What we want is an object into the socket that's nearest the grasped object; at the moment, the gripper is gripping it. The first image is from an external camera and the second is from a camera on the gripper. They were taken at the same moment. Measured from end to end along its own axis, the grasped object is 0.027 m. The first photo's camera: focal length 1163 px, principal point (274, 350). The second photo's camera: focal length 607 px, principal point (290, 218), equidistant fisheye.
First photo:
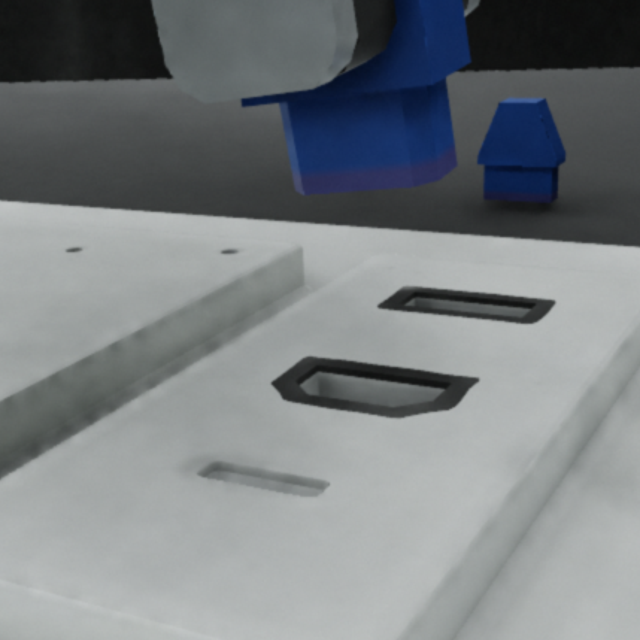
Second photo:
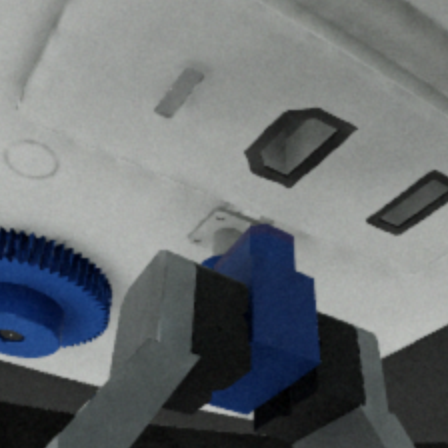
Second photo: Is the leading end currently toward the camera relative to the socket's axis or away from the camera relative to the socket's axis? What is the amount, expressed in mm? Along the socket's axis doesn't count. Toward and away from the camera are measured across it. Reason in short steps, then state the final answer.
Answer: The second photo: leading end at (250, 253), socket at (294, 146)
The first photo: leading end at (371, 181), socket at (366, 386)
Let g be the gap along the axis, d the offset away from the second photo's camera, and s the offset to the right in the second photo
s ≈ -9.3 mm
In the second photo it looks 19.0 mm out along the axis: 0.73 g + 0.68 d + 0.03 s = 19.0
In the first photo it looks 1.0 mm across the axis (right is positive): 0.98 d - 0.2 s = 1.0
Solving: g = 27.2 mm, d = -0.9 mm
Answer: 0.9 mm toward
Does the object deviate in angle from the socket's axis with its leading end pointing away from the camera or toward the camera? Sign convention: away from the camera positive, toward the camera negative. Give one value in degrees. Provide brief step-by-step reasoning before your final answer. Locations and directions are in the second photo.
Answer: Leading end at (250, 253)
20 mm back along its center line: (249, 346)
If it were straight, that would be at (250, 354)
The difference has a component of 7.0 px toward the camera
At about 2.45 px/mm, that's 7.0 / 2.45 = 2.9 mm
Its rear end leans asin(2.9 / 20) = 8° that way, so its leading end points away from the camera
Answer: 8
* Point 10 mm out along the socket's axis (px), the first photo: (365, 309)
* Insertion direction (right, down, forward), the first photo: [0.05, 0.94, 0.32]
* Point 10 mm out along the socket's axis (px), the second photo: (296, 182)
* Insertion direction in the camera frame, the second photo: [-0.04, -0.81, 0.59]
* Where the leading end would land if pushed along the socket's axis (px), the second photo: (250, 145)
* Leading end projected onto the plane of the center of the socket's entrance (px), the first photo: (376, 415)
